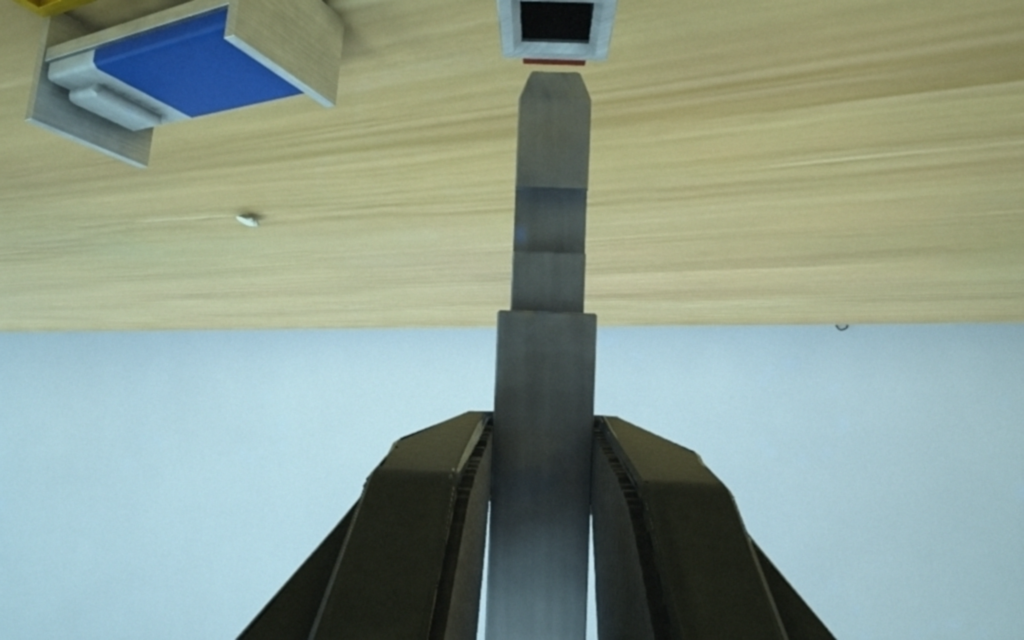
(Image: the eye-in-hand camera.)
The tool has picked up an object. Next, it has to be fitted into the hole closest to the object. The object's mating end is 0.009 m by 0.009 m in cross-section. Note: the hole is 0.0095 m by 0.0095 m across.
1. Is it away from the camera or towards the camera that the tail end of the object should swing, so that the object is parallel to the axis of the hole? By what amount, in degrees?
8° towards
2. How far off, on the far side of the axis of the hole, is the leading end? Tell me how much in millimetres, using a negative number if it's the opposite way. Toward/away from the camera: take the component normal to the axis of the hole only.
0.0
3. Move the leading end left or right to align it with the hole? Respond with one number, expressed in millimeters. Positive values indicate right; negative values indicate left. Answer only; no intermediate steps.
-0.2
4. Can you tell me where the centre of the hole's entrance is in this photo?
[555, 28]
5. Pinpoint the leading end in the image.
[554, 80]
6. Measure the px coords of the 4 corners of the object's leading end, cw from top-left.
[526, 68], [585, 69], [580, 91], [527, 90]
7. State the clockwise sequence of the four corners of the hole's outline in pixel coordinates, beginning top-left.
[515, 3], [598, 5], [591, 51], [517, 49]
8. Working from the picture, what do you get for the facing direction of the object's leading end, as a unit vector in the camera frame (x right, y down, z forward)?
[0.04, -1.00, 0.03]
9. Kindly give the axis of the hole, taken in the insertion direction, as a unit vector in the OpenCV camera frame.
[0.06, -0.98, 0.17]
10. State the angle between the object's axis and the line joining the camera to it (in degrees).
69
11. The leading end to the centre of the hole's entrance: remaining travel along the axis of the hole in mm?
7.3 mm
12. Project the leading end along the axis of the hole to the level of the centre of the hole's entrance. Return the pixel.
[557, 29]
